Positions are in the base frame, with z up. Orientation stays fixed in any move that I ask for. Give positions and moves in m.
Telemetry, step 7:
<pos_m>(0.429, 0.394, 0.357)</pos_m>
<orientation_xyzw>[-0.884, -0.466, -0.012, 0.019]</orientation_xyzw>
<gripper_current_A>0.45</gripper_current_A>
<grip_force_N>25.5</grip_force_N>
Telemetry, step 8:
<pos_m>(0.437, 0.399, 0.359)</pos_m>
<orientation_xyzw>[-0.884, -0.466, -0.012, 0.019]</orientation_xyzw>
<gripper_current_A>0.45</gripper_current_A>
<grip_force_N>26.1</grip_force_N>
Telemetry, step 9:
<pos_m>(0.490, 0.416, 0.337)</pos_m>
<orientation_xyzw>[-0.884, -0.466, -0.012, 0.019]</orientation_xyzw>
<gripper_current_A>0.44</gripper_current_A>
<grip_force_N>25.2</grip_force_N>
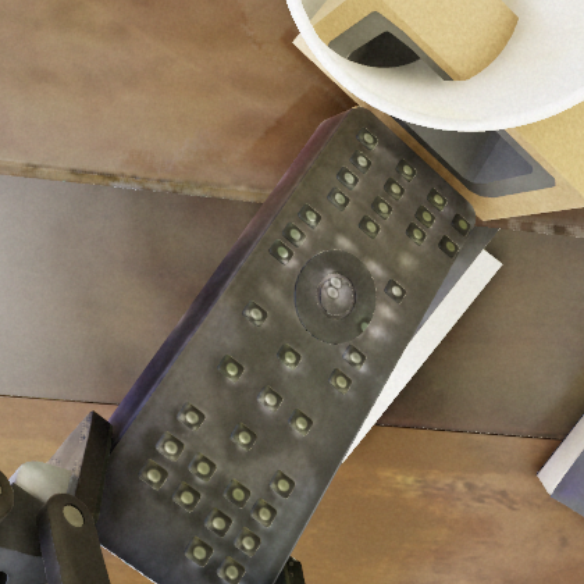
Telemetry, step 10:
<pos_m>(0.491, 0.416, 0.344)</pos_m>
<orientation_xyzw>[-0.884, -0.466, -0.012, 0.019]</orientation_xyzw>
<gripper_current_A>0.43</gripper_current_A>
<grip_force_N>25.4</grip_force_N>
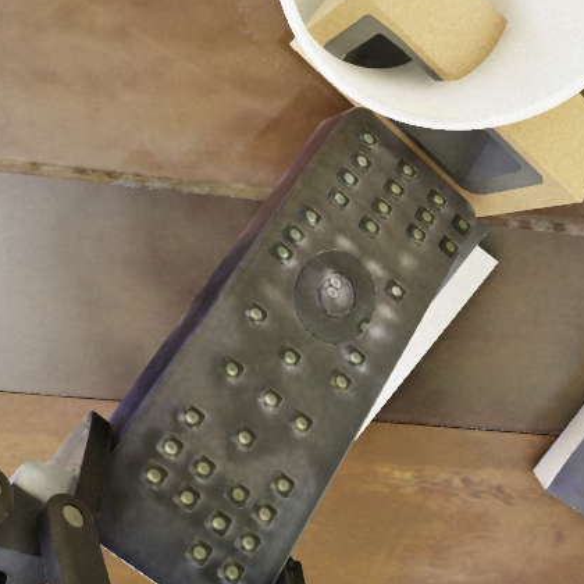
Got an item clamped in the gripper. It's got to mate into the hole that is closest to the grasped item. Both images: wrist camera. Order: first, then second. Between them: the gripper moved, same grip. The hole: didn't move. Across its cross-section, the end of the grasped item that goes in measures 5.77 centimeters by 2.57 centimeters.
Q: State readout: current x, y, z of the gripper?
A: (0.491, 0.416, 0.344)

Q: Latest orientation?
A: [-0.884, -0.466, -0.012, 0.019]

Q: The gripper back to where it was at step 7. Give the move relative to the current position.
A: (-0.062, -0.022, 0.013)

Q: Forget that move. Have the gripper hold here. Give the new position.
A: (0.491, 0.416, 0.344)
